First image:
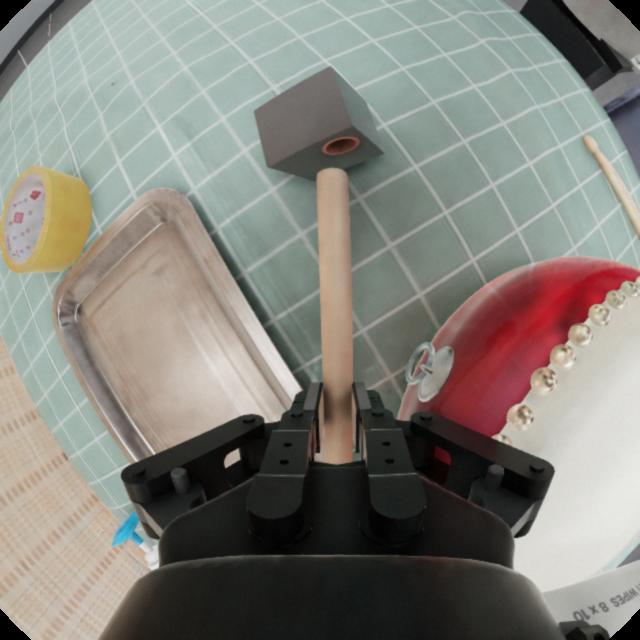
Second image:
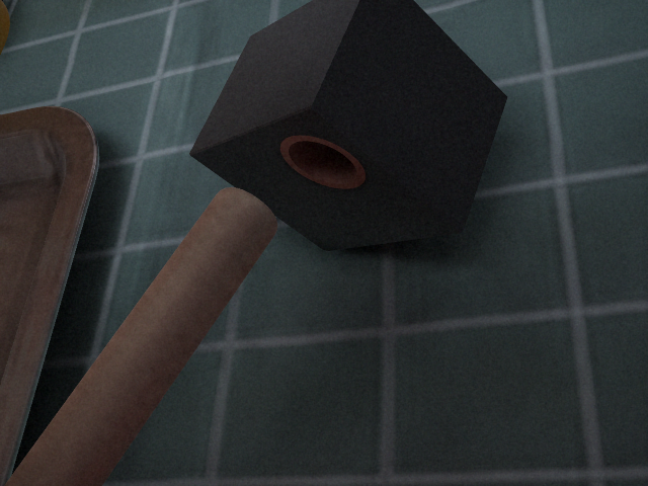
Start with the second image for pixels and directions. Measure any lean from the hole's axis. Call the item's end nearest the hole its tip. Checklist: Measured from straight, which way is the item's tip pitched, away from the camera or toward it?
The tip is pitched 7.1° toward the camera.
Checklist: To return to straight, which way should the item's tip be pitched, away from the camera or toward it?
The tip should be pitched 7.1° away from the camera.
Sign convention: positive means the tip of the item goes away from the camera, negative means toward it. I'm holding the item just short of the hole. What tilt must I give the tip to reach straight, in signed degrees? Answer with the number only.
7.1
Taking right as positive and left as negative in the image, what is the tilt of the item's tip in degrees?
10.1°
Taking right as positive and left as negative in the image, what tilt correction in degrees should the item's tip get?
-10.1°
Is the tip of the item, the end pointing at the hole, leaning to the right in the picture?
Yes
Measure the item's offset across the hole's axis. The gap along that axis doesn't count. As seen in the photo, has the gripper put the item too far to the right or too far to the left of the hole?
It has put it too far to the left.
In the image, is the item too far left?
Yes
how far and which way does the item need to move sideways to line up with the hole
10.4 mm right
